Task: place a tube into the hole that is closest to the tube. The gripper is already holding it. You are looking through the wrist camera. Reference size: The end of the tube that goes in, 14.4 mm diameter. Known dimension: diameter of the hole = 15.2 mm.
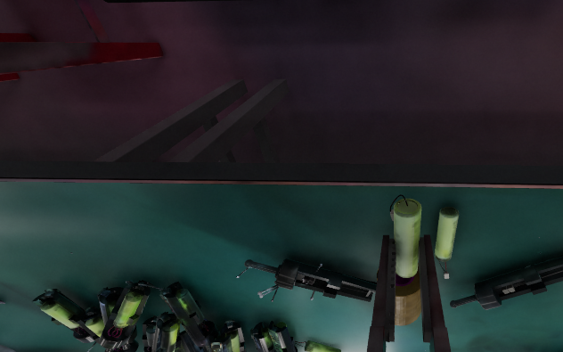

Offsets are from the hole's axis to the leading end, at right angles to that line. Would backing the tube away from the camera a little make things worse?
No

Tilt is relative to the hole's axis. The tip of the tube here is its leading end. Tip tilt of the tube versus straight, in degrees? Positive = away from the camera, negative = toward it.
-2°

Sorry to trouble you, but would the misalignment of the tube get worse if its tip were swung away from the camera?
No

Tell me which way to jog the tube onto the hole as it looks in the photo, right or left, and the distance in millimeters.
Left, 3 millimeters
